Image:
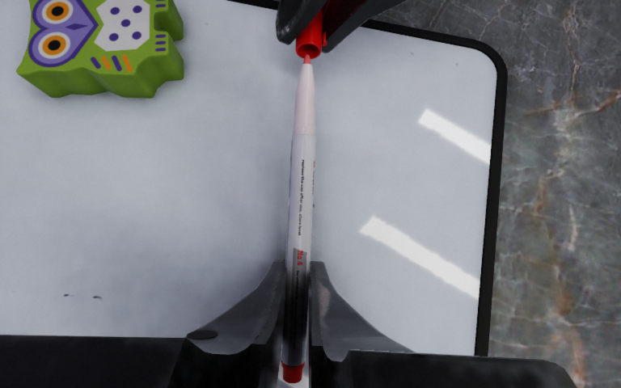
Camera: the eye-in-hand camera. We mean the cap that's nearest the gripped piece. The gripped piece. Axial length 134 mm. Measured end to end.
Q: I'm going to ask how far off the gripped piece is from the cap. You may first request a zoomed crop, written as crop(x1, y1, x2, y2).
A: crop(260, 20, 360, 120)
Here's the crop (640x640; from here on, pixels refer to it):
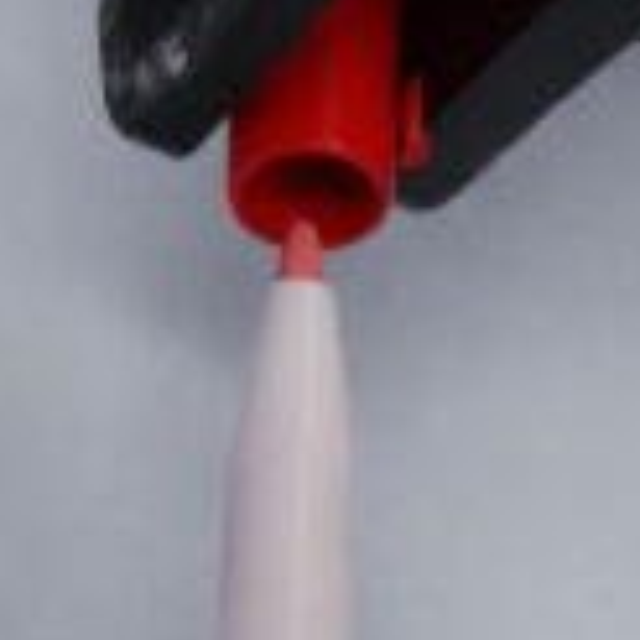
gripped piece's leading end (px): (303, 223)
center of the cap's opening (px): (309, 200)
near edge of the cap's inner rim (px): (311, 152)
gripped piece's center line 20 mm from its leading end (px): (289, 543)
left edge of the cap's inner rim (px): (239, 197)
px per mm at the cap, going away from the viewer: 10.4
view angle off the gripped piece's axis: 69°
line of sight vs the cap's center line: 53°
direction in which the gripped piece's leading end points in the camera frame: [0.05, -1.00, -0.03]
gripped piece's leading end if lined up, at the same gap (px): (309, 222)
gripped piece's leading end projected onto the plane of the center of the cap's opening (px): (304, 200)
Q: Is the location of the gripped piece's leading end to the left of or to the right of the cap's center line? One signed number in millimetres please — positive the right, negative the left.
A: -0.3
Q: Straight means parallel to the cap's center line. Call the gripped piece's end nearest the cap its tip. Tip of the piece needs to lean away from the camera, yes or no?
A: Yes
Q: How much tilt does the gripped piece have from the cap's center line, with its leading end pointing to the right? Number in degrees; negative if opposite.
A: +1
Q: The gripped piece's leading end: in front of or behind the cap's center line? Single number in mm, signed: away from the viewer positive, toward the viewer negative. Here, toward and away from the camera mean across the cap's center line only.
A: +0.1
